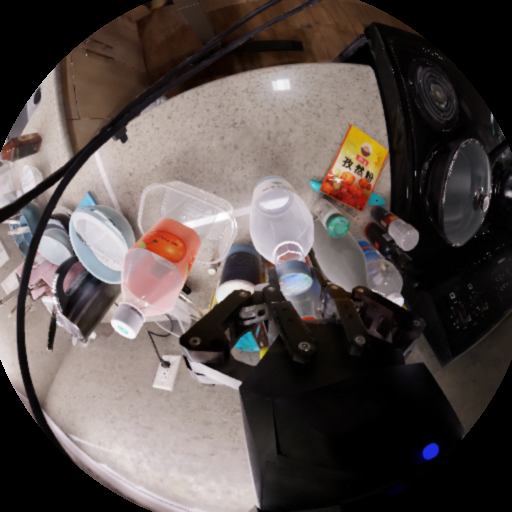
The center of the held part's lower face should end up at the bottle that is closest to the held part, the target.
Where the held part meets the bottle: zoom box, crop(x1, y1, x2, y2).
crop(230, 230, 330, 330)
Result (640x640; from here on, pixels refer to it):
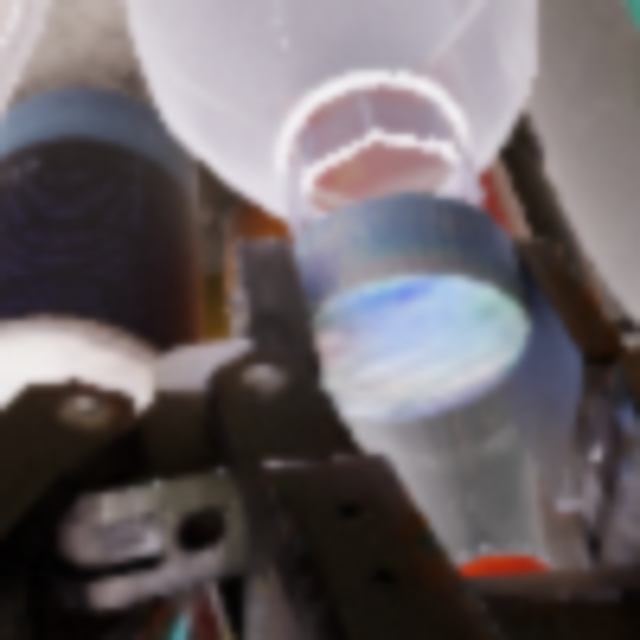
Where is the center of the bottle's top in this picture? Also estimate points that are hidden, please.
(387, 214)
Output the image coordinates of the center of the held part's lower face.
(397, 273)
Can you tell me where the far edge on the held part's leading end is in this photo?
(413, 341)
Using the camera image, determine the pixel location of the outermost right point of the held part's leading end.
(514, 250)
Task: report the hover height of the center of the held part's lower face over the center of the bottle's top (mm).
6.0 mm
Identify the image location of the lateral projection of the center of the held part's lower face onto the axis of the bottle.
(393, 239)
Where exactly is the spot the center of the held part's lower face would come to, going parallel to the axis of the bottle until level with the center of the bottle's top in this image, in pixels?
(391, 247)
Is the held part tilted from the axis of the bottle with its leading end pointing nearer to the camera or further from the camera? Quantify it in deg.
Nearer, 12 degrees
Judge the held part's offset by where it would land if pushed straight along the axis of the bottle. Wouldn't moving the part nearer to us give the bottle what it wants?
Yes
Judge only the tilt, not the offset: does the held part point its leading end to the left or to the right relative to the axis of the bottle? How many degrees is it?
Right, 3 degrees
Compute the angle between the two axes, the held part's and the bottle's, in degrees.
12 degrees
